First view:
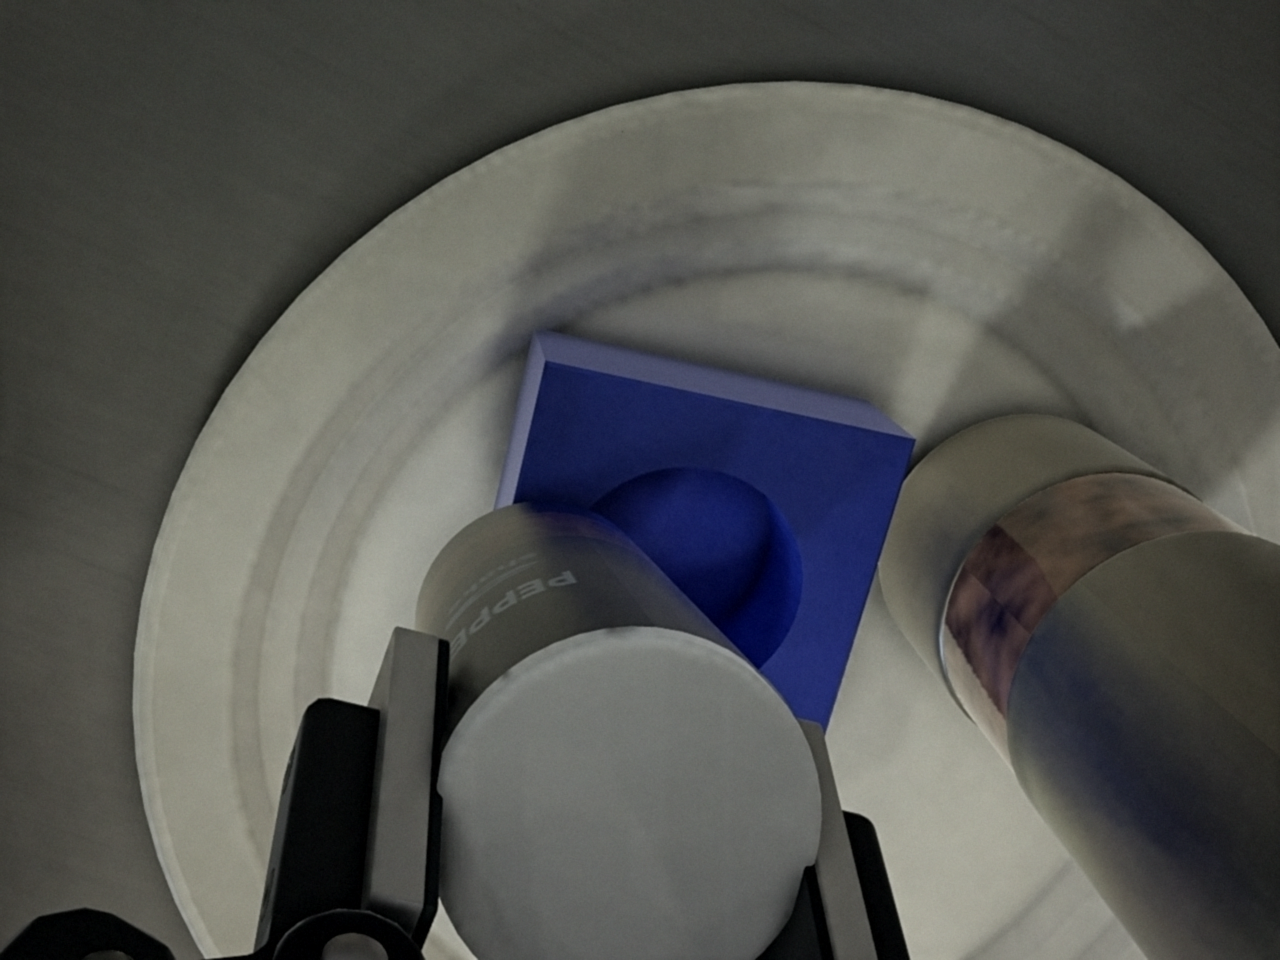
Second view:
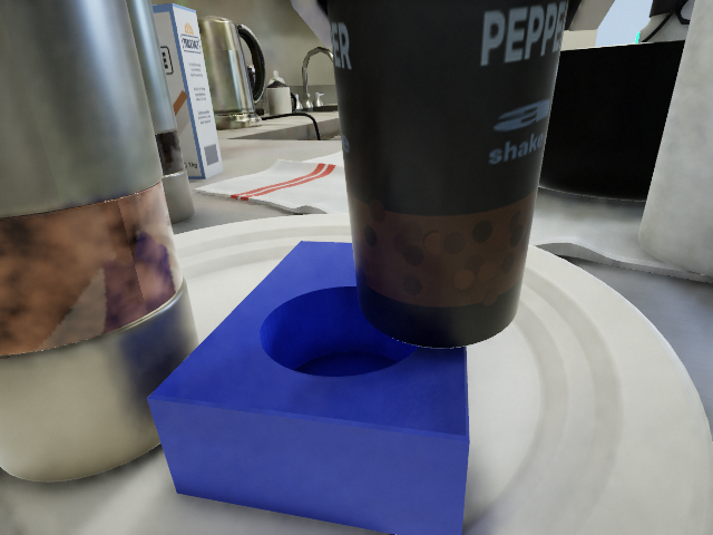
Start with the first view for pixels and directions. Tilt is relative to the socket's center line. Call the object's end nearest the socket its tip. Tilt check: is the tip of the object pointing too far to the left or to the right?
left
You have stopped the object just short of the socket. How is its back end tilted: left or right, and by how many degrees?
Right, 5°
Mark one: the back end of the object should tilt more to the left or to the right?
left
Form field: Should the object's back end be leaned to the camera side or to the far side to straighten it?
The back end should be leaned 8° to the far side.
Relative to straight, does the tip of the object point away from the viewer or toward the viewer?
away
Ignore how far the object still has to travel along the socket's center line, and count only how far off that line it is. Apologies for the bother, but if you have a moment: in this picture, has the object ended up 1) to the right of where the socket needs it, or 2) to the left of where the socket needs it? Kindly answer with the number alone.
2
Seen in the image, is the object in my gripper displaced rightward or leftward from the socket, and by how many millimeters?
Leftward, 23.7 mm
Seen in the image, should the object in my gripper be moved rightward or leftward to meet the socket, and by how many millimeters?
Rightward, 23.7 mm
